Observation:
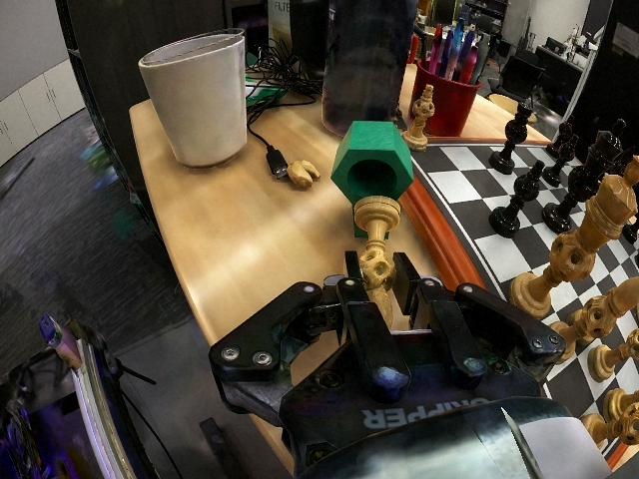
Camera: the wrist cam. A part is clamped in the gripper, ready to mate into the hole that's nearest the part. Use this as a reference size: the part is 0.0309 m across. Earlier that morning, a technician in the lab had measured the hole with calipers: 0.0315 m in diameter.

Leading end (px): (377, 209)
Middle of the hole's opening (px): (371, 180)
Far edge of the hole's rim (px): (371, 198)
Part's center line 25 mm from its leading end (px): (376, 243)
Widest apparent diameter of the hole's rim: 50 px
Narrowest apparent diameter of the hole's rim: 39 px
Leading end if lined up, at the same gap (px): (371, 183)
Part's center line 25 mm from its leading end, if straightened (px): (375, 238)
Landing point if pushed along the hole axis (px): (377, 205)

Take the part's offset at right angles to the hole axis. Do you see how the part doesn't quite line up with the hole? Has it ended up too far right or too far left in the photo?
It's ended up too far right.

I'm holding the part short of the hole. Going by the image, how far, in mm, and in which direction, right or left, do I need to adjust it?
4.4 mm, left

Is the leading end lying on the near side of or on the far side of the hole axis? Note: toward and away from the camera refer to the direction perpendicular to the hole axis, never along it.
Far side

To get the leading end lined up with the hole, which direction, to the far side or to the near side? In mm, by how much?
21.9 mm to the near side

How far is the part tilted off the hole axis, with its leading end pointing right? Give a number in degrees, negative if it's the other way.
-1.6

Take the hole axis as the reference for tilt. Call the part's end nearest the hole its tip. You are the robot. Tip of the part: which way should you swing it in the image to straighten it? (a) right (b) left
a

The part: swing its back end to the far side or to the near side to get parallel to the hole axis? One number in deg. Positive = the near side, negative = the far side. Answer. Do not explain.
11.2

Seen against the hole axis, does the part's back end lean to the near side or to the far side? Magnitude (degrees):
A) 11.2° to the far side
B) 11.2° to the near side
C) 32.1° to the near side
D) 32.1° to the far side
A
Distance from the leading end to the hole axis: 22.3 mm
